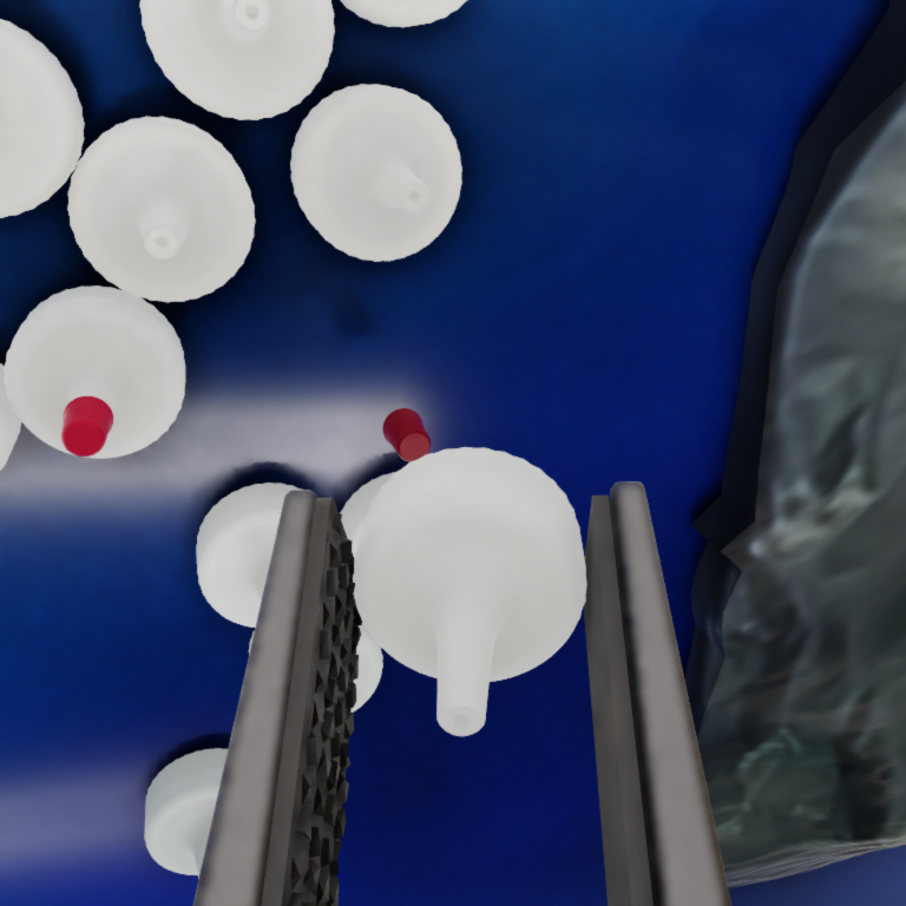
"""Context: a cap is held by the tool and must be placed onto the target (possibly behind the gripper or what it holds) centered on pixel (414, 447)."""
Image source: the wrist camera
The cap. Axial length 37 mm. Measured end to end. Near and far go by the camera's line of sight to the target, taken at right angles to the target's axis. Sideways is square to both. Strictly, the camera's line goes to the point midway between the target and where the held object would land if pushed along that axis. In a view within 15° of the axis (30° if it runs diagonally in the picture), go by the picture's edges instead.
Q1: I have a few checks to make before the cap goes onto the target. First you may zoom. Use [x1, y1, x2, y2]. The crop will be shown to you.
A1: [310, 320, 660, 670]
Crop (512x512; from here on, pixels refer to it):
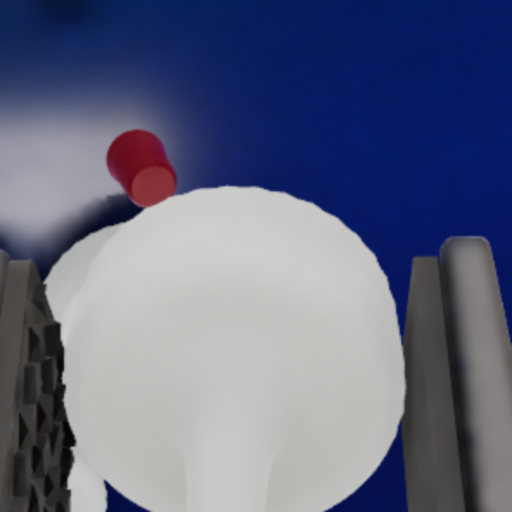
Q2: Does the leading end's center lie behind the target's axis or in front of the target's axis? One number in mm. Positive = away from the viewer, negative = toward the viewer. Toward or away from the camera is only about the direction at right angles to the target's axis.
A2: 0
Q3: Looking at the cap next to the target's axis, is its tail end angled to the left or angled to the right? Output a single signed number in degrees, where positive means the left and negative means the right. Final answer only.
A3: +17
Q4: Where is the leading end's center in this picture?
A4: (236,327)
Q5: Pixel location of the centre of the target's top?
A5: (153,186)
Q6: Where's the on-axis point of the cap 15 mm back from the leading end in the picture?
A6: (231,413)
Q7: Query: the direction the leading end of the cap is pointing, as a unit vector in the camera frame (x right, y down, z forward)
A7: [0.05, -0.43, 0.90]
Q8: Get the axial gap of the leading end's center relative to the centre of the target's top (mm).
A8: 36
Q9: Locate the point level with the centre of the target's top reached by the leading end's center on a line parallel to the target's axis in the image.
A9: (150,185)
